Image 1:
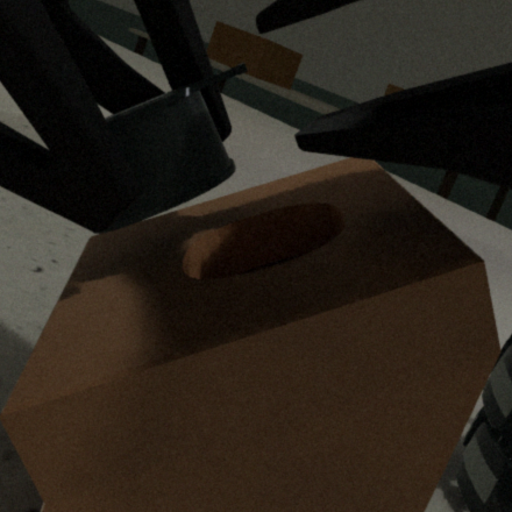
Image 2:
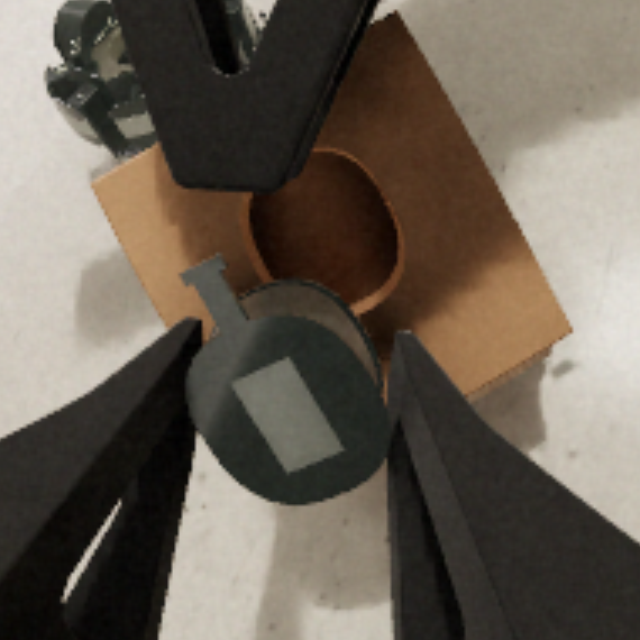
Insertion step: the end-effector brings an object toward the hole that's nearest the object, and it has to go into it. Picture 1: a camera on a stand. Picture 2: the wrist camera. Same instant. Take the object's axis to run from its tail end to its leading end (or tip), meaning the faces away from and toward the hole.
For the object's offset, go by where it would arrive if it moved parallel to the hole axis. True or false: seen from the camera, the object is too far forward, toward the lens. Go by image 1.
False
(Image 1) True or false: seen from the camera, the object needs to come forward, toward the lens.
True
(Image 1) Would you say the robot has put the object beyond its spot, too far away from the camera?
Yes
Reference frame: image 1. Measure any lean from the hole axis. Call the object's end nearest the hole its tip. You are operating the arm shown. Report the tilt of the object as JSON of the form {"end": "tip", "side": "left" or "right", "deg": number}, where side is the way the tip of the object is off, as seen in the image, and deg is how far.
{"end": "tip", "side": "right", "deg": 6}
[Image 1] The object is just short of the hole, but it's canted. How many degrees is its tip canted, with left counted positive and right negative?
-6°
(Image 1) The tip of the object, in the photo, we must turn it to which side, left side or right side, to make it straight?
left
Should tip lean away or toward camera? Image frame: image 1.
away
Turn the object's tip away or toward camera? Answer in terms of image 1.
away
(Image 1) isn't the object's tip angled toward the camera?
yes
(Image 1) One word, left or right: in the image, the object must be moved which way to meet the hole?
right
